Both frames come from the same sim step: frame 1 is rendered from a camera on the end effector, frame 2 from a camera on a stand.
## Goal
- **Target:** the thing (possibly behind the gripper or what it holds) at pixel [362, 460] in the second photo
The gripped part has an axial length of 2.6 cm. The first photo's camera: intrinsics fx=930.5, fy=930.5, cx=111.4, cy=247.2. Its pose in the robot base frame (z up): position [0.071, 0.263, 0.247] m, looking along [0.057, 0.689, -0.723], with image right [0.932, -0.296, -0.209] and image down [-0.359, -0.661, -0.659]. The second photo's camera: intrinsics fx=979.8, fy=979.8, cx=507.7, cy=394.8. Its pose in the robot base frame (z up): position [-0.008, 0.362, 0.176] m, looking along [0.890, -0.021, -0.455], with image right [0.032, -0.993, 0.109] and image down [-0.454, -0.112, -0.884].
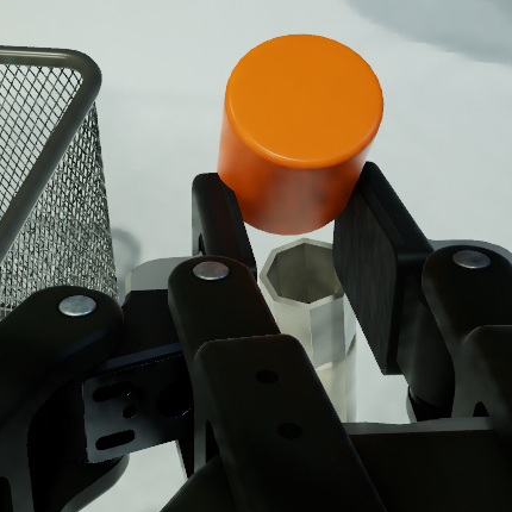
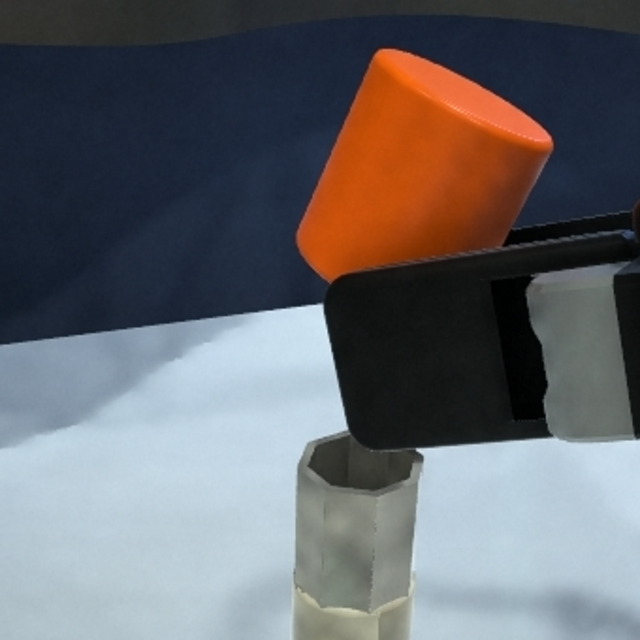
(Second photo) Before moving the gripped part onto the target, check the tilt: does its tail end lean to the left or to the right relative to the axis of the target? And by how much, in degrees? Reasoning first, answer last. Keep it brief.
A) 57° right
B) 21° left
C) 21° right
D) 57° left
Lower end at (380, 277)
20 mm back along its center line: (446, 141)
If it were straight, that would be at (388, 125)
The difference has a component of 58.2 px to the right
At about 8.09 px/mm, that's 58.2 / 8.09 = 7.2 mm
Its tail end leans asin(7.2 / 20) = 21° that way, so its lower end points to the left
Final answer: C

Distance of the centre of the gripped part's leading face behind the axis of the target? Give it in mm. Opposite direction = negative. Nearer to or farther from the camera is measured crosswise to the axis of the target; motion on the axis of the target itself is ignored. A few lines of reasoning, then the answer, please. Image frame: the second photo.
The second photo: lower end at (380, 277), target at (362, 460)
The first photo: lower end at (284, 175), target at (306, 272)
Let g be the gap along the axis, d the offset away from the second photo's camera, and s the offset to the right in the second photo
s ≈ 1.3 mm
In the second photo it looks 24.4 mm out along the axis: 0.85 g + 0.52 d = 24.4
In the first photo it looks -2.4 mm across the axis (right is positive): 0.87 d + 0.49 s = -2.4
Solving: g = 30.8 mm, d = -3.5 mm
Final answer: -3.5

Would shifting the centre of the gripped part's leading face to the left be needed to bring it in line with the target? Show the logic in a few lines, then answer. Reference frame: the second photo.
Lower end at (380, 277), target at (362, 460)
Gap along the axis ≈ 30.7 mm
Pushed straight on, it lands at (370, 473)
Its miss has a component of 8.7 px to the right
Scale that way ≈ 6.8 px/mm
Offset = 8.7 / 6.8 = 1.3 mm
Final answer: yes
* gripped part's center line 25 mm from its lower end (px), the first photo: (303, 101)
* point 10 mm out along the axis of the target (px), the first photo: (303, 239)
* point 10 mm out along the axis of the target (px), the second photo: (365, 402)
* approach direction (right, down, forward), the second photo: [-0.11, 0.88, 0.46]
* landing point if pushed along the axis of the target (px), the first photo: (295, 283)

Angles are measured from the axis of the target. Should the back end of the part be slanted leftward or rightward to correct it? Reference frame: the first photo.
It should be slanted leftward.
